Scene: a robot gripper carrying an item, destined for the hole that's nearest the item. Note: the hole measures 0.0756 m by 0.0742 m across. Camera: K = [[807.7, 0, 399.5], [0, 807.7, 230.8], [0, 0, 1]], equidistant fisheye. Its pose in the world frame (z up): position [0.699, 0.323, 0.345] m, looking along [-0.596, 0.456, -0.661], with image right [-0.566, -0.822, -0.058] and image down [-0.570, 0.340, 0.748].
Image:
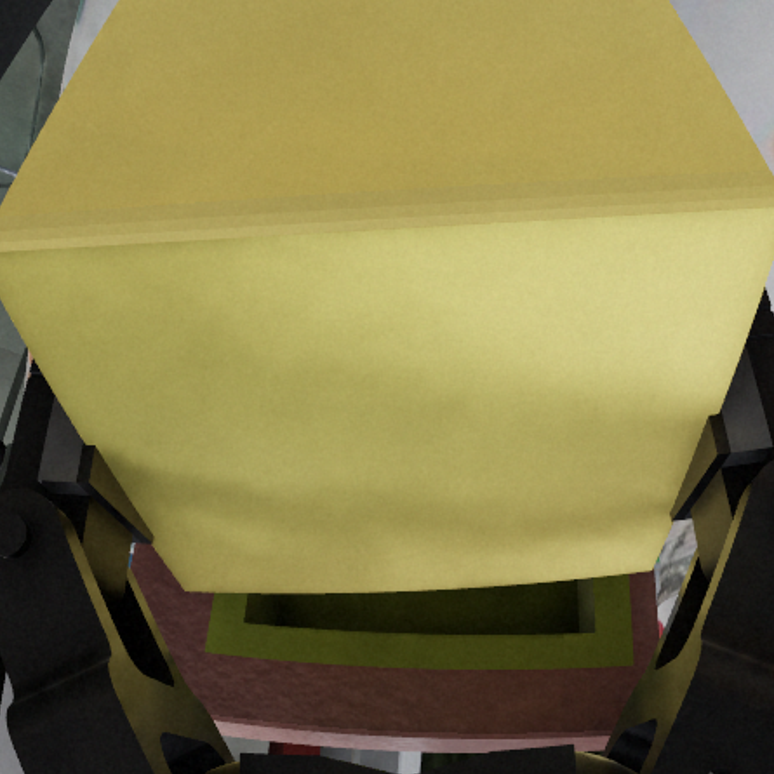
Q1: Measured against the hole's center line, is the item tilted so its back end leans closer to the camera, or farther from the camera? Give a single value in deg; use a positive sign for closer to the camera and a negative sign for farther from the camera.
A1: -6
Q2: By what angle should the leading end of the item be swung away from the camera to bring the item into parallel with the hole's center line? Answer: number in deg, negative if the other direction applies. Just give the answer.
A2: +6
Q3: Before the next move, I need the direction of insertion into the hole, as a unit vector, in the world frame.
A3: [-0.87, 0.50, 0.00]
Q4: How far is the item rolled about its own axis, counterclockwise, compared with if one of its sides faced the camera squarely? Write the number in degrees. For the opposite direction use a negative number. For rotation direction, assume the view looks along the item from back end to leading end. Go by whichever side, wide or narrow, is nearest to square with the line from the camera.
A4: -4
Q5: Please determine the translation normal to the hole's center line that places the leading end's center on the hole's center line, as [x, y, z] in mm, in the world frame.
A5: [0.6, 1.0, -9.2]
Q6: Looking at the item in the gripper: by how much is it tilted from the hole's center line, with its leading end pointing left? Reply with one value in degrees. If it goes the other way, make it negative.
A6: +1
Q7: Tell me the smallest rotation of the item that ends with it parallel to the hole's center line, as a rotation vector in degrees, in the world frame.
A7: [-3, -6, 0]
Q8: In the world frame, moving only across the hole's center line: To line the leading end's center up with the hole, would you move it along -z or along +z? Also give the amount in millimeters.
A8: -z, 9.2 mm
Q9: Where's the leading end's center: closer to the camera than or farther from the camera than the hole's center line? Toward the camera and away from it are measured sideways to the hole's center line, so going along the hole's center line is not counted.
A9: Closer
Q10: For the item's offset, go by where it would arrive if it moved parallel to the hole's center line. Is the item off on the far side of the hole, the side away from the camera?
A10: No
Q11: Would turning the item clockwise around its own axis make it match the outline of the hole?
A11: Yes
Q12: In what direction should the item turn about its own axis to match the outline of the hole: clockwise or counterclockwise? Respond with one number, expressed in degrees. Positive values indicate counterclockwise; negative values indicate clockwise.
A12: -4
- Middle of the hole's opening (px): [424, 479]
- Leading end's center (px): [411, 405]
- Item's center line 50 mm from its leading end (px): [386, 172]
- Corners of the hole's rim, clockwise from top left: [285, 345], [577, 344], [595, 632], [243, 623]
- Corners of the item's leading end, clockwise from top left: [236, 275], [580, 254], [651, 571], [185, 592]
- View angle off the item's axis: 36°
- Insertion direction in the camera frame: [0.08, 0.66, 0.74]
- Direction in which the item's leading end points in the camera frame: [0.07, 0.74, 0.66]
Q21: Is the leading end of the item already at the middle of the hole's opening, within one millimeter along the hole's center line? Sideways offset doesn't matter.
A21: No
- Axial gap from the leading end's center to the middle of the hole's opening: 51.6 mm
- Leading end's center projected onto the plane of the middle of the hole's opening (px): [427, 515]
